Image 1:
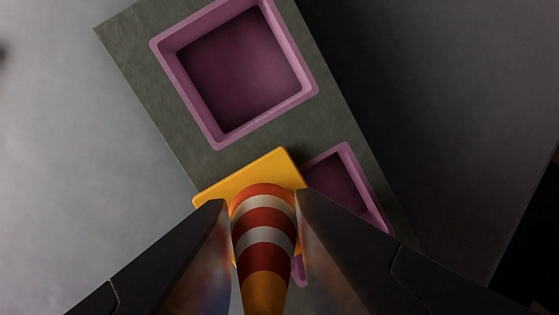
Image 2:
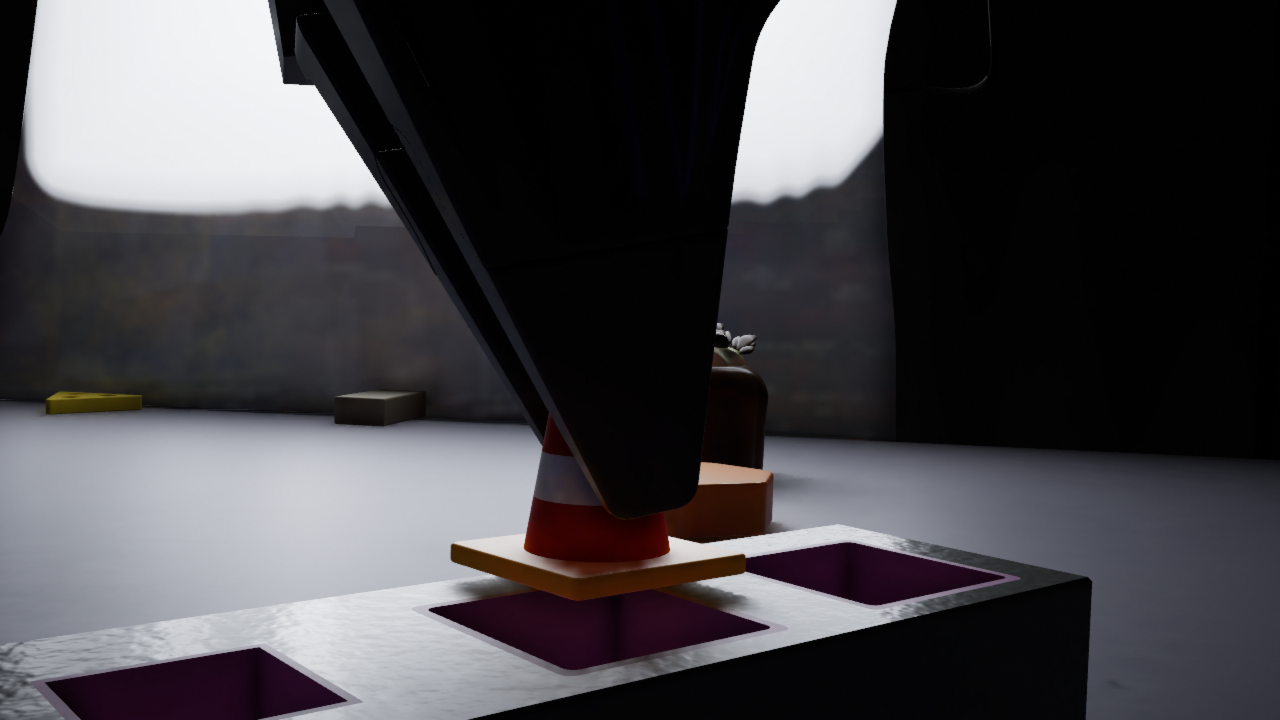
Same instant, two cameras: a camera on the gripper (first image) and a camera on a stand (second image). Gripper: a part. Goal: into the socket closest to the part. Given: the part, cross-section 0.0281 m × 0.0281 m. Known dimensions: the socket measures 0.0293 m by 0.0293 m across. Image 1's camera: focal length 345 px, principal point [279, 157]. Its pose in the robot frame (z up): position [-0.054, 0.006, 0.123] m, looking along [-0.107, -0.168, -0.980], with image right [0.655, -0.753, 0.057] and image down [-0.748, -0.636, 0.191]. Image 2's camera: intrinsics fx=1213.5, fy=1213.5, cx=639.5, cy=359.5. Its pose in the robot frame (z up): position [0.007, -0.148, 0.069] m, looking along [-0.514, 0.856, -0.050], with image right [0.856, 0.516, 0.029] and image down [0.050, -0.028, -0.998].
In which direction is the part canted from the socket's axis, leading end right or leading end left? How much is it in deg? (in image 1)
Right, 1°

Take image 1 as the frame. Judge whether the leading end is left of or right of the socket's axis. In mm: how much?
Left, 15 mm

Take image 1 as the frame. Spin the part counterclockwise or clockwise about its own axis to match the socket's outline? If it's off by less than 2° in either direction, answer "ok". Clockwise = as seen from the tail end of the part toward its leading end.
ok

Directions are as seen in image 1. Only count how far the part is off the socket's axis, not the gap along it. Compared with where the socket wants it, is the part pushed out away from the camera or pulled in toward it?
Pulled in

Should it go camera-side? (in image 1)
No.
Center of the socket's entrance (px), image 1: [322, 217]
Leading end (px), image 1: [264, 214]
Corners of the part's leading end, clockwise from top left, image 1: [192, 197], [283, 143], [334, 230], [247, 279]
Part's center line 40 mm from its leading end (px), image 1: [263, 304]
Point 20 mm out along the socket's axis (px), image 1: [338, 249]
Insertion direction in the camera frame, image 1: [-0.06, -0.19, 0.98]
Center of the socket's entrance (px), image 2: [597, 618]
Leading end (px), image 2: [596, 567]
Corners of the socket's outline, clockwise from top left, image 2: [424, 608], [617, 578], [774, 627], [570, 671]
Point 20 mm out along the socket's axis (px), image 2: [601, 448]
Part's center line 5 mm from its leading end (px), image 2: [597, 529]
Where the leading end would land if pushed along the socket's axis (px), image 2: [596, 585]
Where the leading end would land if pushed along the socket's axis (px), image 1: [264, 211]

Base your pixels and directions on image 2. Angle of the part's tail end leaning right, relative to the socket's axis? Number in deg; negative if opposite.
0
